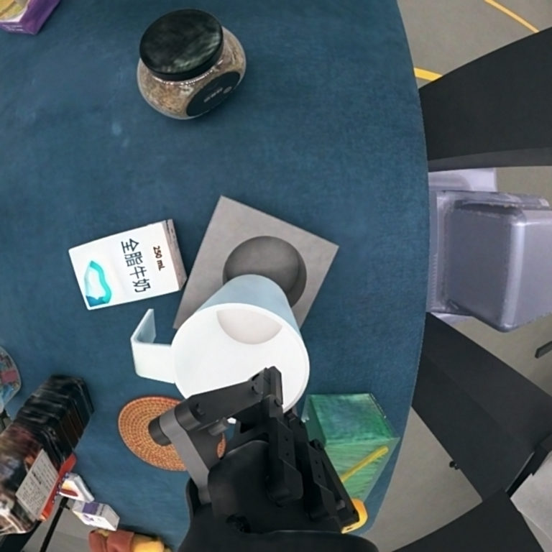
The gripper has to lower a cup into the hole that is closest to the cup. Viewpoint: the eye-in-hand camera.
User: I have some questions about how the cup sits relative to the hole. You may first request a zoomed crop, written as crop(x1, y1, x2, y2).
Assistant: crop(70, 170, 350, 450)
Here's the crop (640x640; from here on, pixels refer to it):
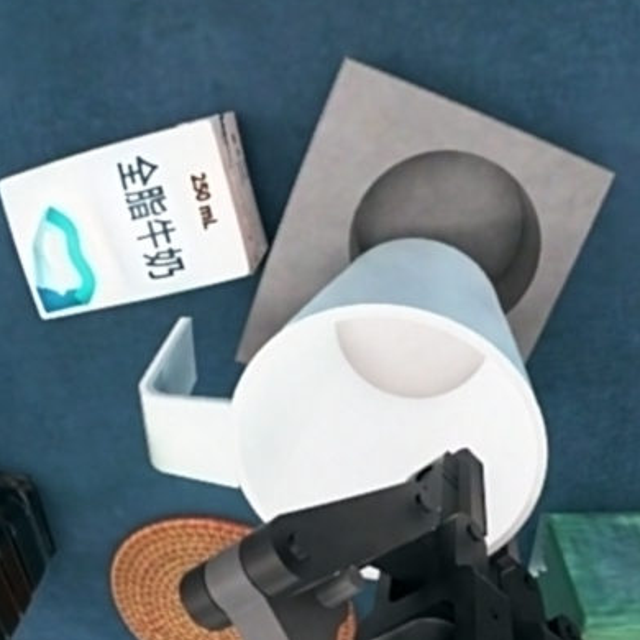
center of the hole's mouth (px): (446, 247)
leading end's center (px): (414, 322)
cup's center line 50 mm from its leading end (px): (403, 374)
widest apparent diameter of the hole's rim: 193 px
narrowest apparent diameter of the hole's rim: 185 px
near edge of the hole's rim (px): (429, 151)
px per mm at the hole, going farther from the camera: 2.5
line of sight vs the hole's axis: 16°
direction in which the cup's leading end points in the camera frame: [-0.01, -0.21, 0.98]
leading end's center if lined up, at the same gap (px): (447, 250)
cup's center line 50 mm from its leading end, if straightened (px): (420, 381)

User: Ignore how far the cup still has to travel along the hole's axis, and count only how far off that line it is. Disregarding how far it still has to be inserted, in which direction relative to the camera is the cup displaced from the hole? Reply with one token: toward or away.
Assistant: away

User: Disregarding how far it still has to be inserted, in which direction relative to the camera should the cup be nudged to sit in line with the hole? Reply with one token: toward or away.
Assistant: toward

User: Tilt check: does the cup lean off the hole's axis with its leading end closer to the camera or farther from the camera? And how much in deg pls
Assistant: farther, 4°

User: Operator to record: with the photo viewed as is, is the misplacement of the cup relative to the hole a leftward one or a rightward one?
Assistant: Leftward

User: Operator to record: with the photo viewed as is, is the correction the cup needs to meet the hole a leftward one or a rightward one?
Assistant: Rightward

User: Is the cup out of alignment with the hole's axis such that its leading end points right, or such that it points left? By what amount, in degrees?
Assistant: right, 6°
